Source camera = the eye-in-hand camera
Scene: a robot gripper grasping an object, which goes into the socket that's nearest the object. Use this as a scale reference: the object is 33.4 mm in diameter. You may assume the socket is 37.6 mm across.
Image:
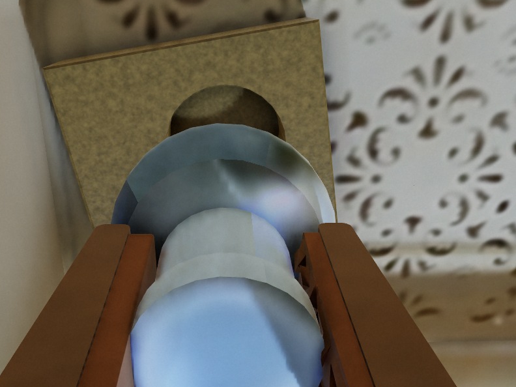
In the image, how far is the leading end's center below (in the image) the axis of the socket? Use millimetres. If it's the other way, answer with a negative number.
-8.4

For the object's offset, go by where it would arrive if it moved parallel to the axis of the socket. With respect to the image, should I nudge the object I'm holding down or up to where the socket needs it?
down

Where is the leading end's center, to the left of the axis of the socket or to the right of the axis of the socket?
left

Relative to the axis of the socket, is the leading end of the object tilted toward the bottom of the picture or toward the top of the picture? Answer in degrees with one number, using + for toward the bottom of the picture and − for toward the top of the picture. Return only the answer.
1

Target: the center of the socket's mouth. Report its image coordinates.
(225, 147)

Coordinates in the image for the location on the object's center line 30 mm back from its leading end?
(226, 346)

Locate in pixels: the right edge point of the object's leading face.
(331, 229)

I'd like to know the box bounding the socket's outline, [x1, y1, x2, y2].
[165, 84, 286, 203]

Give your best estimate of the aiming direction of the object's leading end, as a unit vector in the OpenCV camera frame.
[-0.04, -0.41, 0.91]

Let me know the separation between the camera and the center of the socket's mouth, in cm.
16.1 cm

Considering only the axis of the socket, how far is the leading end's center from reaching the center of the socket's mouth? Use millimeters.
Unclear from nearly end-on: about 81 to 98 mm. A side view would settle it.

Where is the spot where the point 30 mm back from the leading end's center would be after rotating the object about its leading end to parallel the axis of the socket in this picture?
(228, 349)

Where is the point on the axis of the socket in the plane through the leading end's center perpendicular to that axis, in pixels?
(234, 278)

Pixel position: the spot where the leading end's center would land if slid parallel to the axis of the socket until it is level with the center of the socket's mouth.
(220, 120)
